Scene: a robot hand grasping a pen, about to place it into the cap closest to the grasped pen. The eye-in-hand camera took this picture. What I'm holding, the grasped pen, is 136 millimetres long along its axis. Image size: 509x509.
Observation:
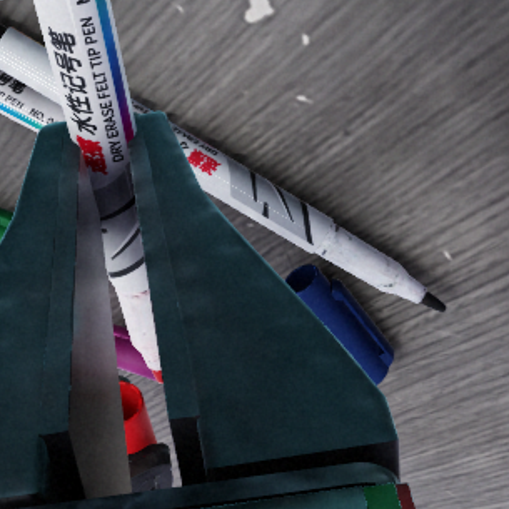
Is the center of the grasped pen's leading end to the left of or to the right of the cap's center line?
right
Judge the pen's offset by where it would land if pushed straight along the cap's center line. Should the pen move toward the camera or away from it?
toward
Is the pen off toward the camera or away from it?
away
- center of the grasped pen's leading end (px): (162, 381)
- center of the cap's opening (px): (116, 402)
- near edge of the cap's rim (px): (121, 421)
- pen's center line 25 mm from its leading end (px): (145, 307)
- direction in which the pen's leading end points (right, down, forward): [0.16, 0.59, 0.79]
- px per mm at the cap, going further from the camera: 4.2
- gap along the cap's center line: 1 mm
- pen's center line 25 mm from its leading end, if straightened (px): (145, 306)
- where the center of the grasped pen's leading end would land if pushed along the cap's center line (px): (163, 384)
